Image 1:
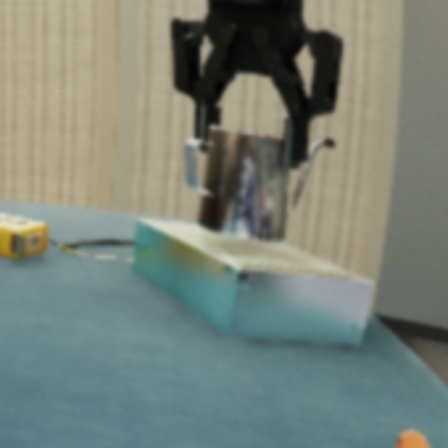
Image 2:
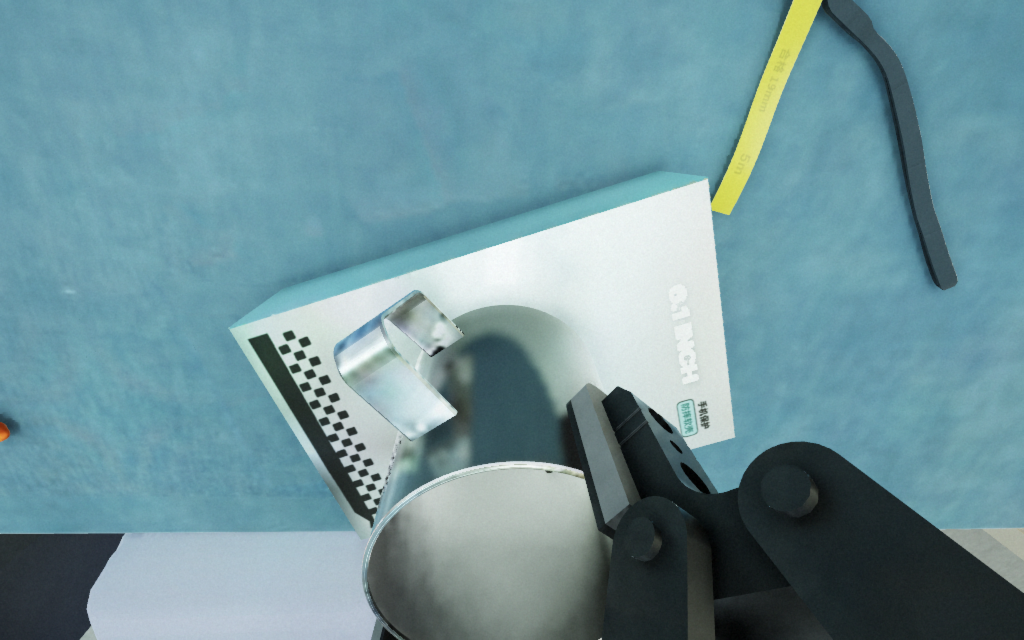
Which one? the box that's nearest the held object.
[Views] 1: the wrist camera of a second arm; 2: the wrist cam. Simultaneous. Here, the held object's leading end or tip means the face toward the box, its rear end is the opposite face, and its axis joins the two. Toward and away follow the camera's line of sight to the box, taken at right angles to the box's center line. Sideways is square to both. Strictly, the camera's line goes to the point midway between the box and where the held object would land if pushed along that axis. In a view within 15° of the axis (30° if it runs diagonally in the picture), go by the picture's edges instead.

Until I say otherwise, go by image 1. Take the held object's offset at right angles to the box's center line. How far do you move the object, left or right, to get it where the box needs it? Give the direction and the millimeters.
6.3 mm right
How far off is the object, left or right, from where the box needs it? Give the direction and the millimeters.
6.3 mm left
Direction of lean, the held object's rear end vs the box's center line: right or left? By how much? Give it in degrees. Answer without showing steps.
0.5° right
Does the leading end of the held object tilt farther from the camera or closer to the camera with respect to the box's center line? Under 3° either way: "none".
none
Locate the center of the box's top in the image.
[247, 246]
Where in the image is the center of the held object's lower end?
[241, 232]
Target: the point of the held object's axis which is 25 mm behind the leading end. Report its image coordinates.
[244, 201]
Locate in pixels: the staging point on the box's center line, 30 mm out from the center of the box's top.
[251, 208]
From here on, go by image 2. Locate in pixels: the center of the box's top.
[506, 388]
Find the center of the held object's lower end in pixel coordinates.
[505, 387]
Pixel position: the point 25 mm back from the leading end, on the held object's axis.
[507, 427]
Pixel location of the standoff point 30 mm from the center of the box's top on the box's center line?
[510, 433]
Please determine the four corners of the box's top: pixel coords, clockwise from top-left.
[224, 328], [709, 175], [737, 438], [360, 541]
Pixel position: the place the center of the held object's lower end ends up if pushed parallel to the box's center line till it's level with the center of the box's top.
[504, 374]
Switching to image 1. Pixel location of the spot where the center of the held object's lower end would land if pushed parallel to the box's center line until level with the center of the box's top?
[239, 245]
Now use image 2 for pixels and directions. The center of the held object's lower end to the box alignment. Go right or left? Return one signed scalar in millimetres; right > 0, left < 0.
0.5
